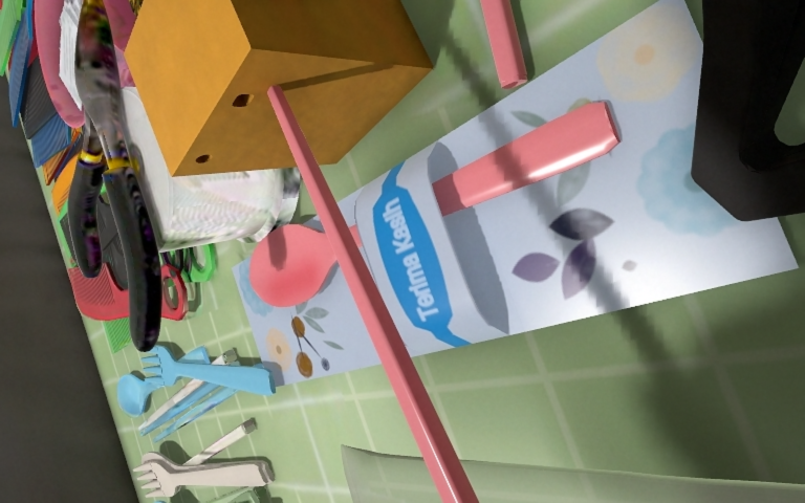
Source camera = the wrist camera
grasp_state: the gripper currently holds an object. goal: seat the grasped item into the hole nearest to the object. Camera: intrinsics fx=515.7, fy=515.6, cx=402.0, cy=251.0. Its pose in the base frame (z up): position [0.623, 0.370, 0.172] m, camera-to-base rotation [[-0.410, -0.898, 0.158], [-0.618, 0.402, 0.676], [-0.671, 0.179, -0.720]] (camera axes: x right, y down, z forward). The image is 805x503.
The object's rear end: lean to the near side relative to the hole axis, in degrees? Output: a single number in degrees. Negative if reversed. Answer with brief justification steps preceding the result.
If it were straight, the object would be seen about 60° from end-on
It's seen about 54° from end-on
Its rear end leans 60 - 54 = 6° to the near side, so its leading end points to the far side
Final answer: +6

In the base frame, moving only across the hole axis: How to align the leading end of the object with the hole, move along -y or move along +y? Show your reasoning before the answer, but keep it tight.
Move right ≈ -8.0 mm, along [0.00, -0.63, -0.78]
Move to the far side ≈ 0.1 mm, along [0.00, 0.78, -0.63]
y: -8.0 × -0.63 + 0.1 × 0.78 = 5.1 mm
Final answer: +y

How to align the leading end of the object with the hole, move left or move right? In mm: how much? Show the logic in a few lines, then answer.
Leading end at (273, 89), hole at (243, 100)
Gap along the axis ≈ 0.2 mm
Pushed straight in, it lands at (273, 89)
Its miss has a component of 32.6 px right
Scale that way ≈ 4.07 px/mm
Offset = 32.6 / 4.07 = 8.0 mm
Final answer: Left, 8.0 mm

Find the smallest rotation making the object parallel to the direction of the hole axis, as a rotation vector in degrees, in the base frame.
[0, -3, -5]

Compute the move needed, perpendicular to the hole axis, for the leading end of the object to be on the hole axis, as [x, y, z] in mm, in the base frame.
[0.0, 5.1, 6.2]

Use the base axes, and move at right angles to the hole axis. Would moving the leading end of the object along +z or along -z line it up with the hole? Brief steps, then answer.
Move right ≈ -8.0 mm, along [0.00, -0.63, -0.78]
Move to the far side ≈ 0.1 mm, along [0.00, 0.78, -0.63]
z: -8.0 × -0.78 + 0.1 × -0.63 = 6.2 mm
Final answer: +z

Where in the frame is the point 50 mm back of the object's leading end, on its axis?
(354, 265)

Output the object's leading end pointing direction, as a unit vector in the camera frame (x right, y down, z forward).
[-0.42, -0.87, 0.26]

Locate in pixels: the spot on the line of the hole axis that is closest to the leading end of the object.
(243, 101)
